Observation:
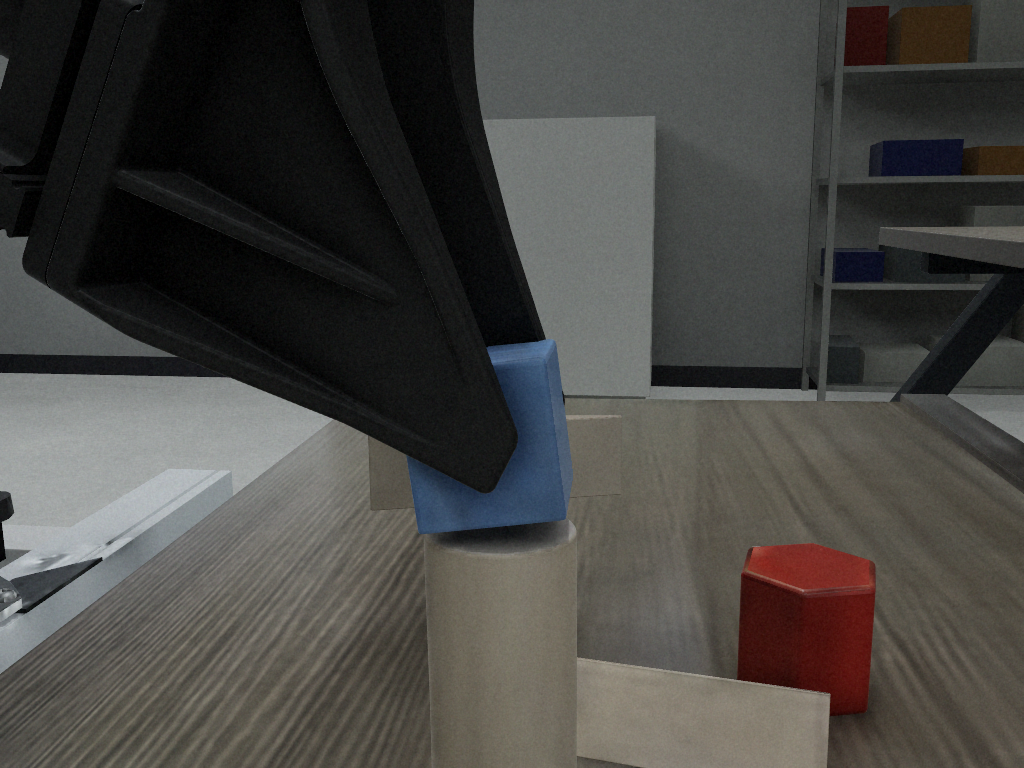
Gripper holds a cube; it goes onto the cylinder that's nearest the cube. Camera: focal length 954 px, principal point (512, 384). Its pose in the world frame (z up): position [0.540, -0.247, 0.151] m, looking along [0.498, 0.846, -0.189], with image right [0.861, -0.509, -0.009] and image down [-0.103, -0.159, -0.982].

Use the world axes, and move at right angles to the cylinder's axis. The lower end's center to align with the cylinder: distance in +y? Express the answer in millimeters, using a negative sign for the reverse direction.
-0.6
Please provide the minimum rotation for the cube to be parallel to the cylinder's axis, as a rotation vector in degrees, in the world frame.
[6, 5, 0]
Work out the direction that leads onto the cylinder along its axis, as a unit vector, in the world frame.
[0.00, 0.00, -1.00]
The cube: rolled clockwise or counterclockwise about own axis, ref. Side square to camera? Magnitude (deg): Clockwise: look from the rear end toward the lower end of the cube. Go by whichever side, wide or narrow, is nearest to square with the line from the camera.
clockwise, 9 degrees
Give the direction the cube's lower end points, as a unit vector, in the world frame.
[0.09, -0.10, -0.99]
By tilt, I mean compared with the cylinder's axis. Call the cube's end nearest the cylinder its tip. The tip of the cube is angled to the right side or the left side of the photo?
It is angled to the right side.
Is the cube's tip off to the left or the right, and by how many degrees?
The right, 7°
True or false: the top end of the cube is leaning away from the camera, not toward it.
True
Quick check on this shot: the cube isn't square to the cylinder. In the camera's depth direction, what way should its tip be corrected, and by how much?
Away from the camera, 2°
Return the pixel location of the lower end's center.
(501, 504)
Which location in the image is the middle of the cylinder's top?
(500, 526)
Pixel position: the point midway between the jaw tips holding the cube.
(533, 441)
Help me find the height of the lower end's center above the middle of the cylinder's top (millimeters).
4.1 mm
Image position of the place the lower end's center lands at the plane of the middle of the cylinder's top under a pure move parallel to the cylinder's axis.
(501, 524)
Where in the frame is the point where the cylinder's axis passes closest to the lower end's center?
(500, 505)
